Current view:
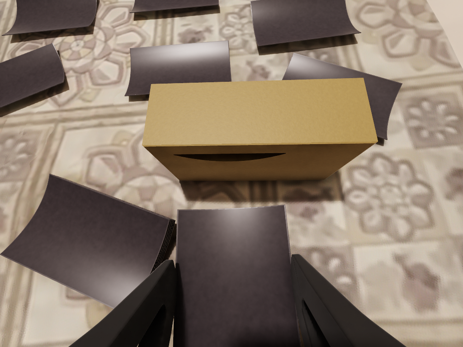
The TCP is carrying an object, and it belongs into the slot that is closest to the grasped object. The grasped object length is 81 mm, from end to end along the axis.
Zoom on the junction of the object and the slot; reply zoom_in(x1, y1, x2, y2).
zoom_in(70, 67, 350, 347)
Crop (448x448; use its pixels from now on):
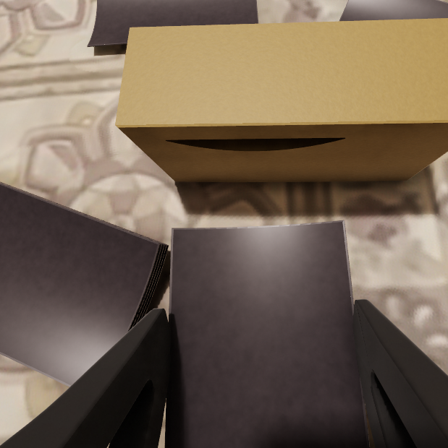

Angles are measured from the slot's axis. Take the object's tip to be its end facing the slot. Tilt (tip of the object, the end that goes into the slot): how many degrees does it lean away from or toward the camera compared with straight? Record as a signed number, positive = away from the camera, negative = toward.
-2°

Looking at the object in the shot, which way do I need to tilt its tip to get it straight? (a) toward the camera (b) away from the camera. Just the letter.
b
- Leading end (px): [257, 225]
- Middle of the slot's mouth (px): [255, 145]
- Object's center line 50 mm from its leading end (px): [265, 428]
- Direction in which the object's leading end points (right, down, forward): [-0.04, -0.96, 0.27]
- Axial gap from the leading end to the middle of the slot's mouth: 24.1 mm
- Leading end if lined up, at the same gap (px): [254, 224]
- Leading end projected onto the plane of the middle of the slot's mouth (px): [258, 147]
